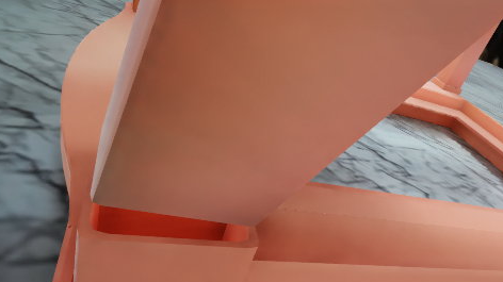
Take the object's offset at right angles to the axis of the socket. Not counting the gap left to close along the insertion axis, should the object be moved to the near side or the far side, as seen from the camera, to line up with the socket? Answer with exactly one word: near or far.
far

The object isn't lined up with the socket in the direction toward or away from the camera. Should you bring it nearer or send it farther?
Farther

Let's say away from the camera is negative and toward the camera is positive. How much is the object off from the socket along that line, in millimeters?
+3.3 mm

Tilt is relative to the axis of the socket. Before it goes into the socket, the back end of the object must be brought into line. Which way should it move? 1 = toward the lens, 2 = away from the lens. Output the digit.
2

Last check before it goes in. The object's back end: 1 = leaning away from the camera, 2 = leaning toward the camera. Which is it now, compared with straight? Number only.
2

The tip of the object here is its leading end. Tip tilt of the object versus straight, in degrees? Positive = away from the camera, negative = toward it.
+24°

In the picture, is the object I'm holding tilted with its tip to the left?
Yes

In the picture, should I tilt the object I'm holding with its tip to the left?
No

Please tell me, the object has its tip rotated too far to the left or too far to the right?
Too far to the left.
